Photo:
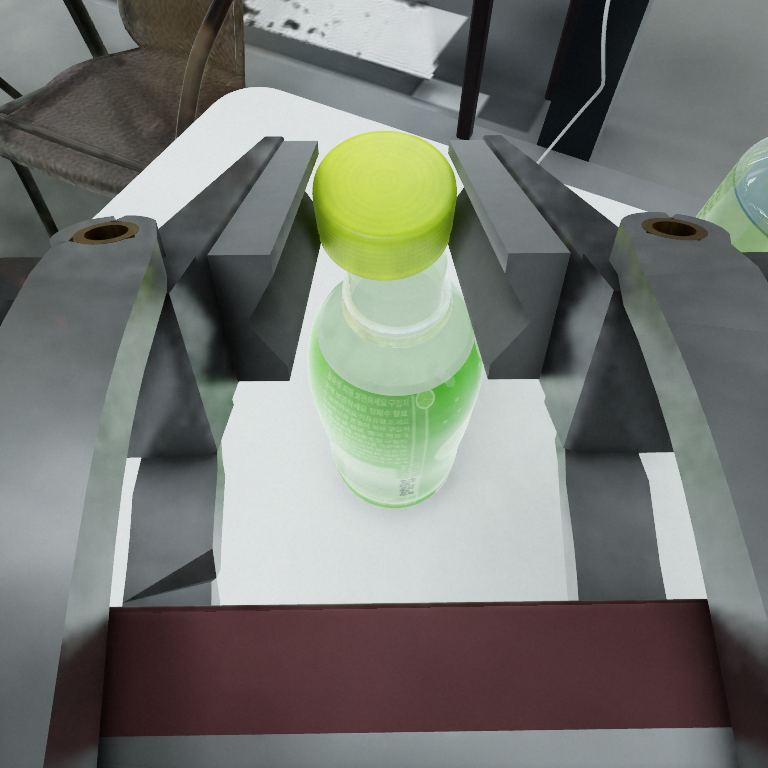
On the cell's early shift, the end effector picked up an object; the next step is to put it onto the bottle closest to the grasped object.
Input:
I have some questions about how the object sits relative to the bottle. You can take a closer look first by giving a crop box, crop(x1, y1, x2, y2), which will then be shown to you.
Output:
crop(230, 130, 460, 360)
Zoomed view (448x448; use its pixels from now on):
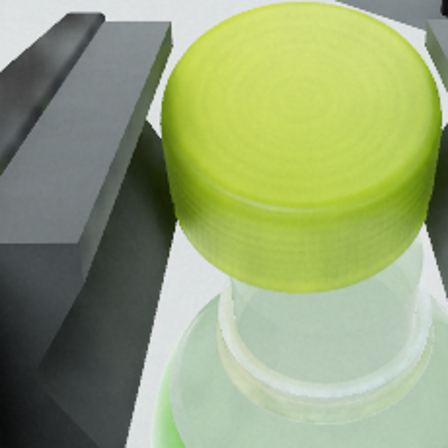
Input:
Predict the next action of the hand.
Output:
Swing the object's top 5° away from the camera, pivoting on its bottom. Move the object 3.0 mm right and 1.7 mm away from the camera. Then push it straight on.
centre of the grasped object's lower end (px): (301, 182)
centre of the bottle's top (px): (325, 253)
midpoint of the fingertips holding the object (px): (299, 109)
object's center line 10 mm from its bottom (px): (301, 119)
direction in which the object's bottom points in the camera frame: [0.00, 0.36, 0.93]
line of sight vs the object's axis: 40°
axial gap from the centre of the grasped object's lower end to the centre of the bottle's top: 14.2 mm
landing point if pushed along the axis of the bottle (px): (302, 263)
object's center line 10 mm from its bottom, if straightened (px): (300, 113)
